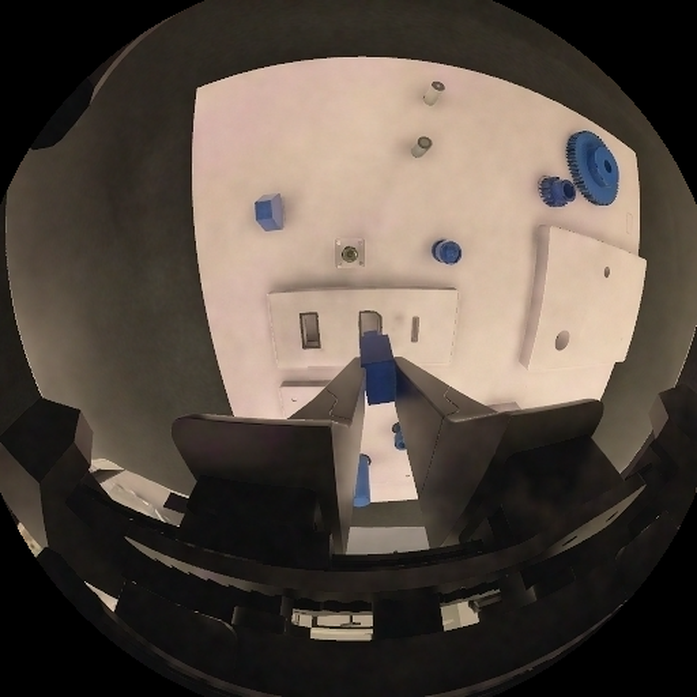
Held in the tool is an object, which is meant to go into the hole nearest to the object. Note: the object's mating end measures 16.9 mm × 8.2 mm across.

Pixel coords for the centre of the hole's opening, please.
(370, 328)

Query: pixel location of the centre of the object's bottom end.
(374, 346)

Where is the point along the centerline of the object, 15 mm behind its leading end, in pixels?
(378, 366)

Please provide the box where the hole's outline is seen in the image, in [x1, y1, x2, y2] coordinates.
[361, 313, 379, 343]

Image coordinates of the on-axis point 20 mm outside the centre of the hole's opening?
(372, 341)

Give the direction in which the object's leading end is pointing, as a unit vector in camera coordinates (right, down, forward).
[0.00, -0.55, 0.84]

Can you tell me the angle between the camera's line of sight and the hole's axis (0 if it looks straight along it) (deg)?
20

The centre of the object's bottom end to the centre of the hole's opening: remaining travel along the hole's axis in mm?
39.7 mm

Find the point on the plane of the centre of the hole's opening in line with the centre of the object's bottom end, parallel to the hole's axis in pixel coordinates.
(369, 319)

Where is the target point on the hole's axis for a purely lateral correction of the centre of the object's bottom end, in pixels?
(375, 358)

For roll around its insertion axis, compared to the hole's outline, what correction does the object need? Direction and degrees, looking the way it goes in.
Clockwise 9°

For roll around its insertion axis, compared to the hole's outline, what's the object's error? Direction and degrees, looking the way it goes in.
Counterclockwise 9°

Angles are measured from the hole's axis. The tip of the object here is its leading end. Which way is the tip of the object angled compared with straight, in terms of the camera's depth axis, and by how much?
Toward the camera, 9°

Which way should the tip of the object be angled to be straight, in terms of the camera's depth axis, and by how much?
Away from the camera, 9°

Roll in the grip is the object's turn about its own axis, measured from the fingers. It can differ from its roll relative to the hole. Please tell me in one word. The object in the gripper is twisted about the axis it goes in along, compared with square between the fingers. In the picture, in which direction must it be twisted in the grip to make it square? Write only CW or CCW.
CW

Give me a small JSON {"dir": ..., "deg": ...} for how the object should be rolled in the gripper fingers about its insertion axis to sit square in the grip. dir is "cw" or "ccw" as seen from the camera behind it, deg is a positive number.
{"dir": "cw", "deg": 9}

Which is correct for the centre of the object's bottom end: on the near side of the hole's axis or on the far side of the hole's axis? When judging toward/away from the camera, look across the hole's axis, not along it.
Near side

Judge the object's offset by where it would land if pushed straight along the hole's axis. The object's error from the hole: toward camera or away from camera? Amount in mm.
Toward camera, 6.1 mm.
